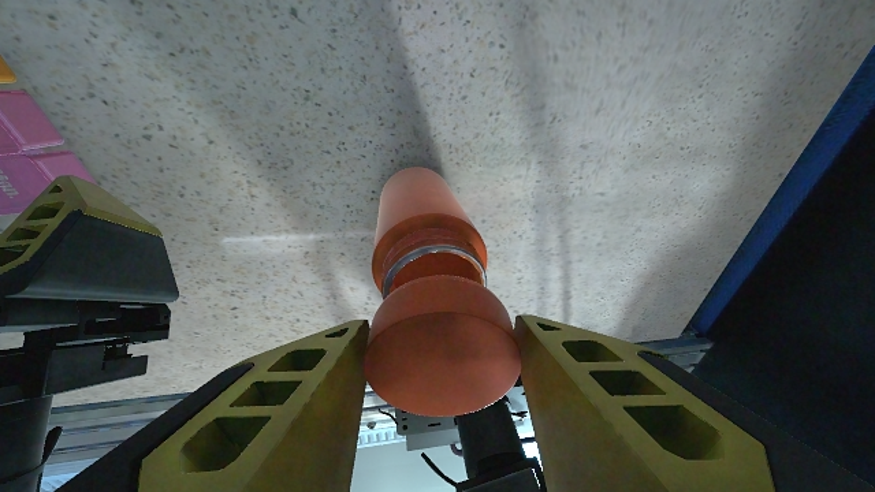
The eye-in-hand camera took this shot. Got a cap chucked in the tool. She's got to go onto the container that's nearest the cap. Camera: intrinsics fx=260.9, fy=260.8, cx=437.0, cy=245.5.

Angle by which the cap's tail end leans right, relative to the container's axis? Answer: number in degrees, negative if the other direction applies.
-7
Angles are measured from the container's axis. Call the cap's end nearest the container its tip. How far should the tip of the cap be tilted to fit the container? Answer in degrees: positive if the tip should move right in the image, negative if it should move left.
-7°
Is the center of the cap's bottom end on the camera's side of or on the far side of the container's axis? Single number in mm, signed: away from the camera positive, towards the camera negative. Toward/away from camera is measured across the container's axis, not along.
10
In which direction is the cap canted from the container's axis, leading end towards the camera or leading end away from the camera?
Away
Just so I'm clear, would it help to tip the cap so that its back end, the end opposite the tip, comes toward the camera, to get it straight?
No
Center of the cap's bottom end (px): [441, 329]
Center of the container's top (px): [436, 292]
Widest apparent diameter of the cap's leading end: 132 px
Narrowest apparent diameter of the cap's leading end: 97 px
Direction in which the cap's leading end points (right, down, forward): [-0.02, -0.47, 0.88]
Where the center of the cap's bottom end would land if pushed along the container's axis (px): [437, 312]
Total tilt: 7 degrees
